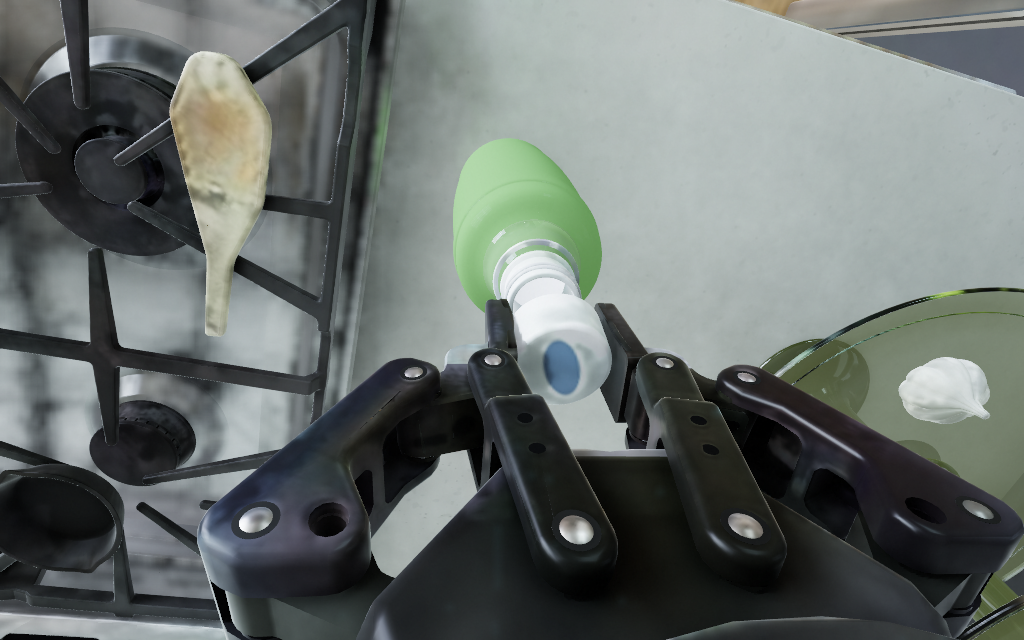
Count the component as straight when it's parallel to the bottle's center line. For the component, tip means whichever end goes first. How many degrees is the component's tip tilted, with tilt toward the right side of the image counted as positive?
2°
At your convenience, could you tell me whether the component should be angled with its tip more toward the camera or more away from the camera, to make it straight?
Away
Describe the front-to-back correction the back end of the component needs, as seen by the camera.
Leaning toward the camera
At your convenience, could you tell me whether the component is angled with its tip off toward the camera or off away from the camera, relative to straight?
Toward
